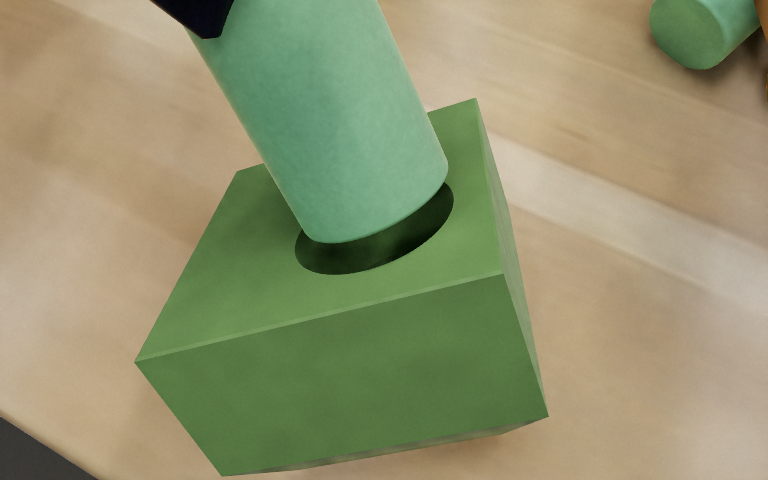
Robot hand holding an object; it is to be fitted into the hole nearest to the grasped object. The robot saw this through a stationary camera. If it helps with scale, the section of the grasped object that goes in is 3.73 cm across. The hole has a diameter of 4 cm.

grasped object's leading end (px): (375, 197)
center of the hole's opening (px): (372, 220)
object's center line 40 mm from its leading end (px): (294, 38)
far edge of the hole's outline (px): (358, 187)
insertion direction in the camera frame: [0.34, 0.79, 0.51]
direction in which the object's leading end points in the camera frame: [0.42, 0.79, 0.46]
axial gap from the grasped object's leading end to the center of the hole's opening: 5.0 mm
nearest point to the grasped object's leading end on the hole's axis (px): (364, 203)
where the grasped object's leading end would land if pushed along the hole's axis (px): (383, 214)
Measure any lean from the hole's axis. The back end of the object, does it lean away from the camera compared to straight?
Yes
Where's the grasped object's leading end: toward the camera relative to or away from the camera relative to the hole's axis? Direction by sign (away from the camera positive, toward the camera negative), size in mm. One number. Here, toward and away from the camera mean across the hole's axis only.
0.8
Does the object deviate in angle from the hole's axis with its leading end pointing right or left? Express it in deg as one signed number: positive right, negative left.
4
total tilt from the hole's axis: 5 degrees
